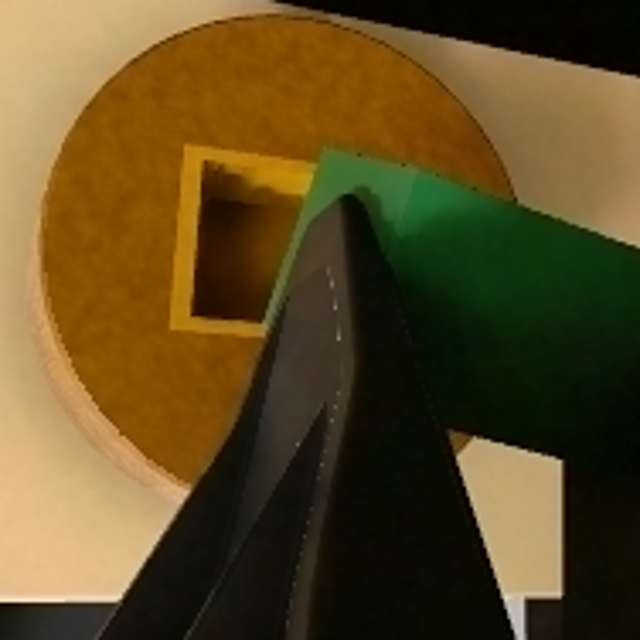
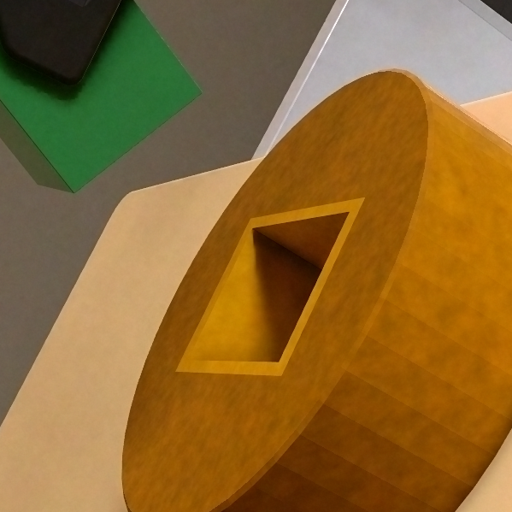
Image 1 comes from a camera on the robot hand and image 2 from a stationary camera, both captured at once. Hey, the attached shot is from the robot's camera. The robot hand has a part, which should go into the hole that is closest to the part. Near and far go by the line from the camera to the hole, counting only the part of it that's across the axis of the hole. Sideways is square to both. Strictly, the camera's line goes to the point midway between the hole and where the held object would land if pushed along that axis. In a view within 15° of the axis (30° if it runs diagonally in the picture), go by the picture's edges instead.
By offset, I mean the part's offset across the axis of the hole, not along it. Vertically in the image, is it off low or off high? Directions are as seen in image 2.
High

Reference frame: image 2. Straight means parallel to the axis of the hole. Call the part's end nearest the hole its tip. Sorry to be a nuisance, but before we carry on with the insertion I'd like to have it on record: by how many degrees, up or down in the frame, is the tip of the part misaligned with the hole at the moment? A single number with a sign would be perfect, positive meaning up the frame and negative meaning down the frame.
-21°

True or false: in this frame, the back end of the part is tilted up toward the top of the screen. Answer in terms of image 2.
True

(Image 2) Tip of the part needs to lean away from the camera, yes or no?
Yes

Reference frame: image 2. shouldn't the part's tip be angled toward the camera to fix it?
no

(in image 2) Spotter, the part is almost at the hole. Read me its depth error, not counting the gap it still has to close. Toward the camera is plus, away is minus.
-8 mm

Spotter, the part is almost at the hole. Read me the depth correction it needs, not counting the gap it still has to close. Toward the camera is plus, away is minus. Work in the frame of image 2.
+8 mm

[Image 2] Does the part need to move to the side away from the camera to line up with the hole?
No
